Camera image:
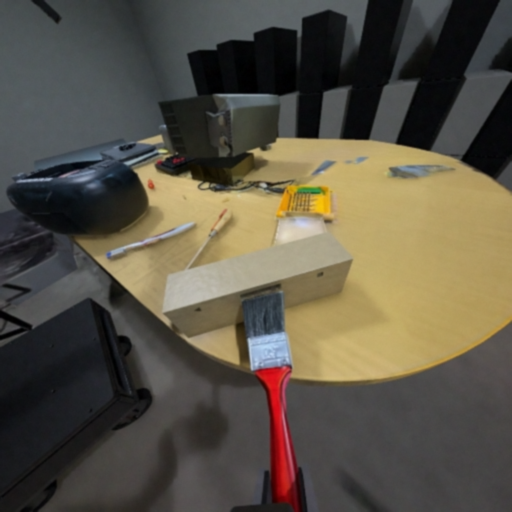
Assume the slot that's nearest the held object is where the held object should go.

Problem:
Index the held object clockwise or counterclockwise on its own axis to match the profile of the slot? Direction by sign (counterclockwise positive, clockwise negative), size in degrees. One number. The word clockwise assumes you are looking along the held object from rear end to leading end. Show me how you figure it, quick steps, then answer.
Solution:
Across its leading end, its midline runs from (242, 301) to (283, 292)
Matched to the slot, that would run from (241, 300) to (283, 294)
So it's rolled about 12° counterclockwise
Answer: -12
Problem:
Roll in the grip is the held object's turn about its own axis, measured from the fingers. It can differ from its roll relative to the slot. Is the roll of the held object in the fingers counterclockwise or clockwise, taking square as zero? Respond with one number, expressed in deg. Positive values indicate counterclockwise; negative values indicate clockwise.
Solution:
+7
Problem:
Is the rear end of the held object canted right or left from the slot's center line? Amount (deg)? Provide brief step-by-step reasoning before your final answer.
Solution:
Leading end at (262, 297)
50 mm back along its center line: (269, 345)
If it were straight, that would be at (277, 341)
The difference has a component of 8.8 px left
At about 1.06 px/mm, that's 8.8 / 1.06 = 8.3 mm
Its rear end leans asin(8.3 / 50) = 10° that way, so its leading end points right
Answer: 10° left
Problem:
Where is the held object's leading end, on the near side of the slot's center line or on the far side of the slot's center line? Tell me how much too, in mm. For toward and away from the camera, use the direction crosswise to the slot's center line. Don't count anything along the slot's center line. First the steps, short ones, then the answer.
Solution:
Leading end at (262, 297), slot at (260, 291)
Gap along the axis ≈ 7.0 mm
Pushed straight in, it lands at (261, 292)
Its miss has a component of 0.4 px to the far side
Scale that way ≈ 0.5 px/mm
Offset = 0.4 / 0.5 = 0.8 mm
Answer: 0.8 mm to the far side
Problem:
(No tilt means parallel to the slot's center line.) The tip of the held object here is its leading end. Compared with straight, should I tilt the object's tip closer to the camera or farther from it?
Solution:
Farther from the camera.
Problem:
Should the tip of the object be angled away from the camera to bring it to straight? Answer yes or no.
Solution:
yes
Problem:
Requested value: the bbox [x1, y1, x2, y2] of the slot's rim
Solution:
[239, 283, 281, 300]
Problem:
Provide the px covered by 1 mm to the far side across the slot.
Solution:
0.5
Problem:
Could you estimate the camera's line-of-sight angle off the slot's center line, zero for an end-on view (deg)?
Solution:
56
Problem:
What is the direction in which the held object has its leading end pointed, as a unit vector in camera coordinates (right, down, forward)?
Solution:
[-0.10, -0.79, 0.61]
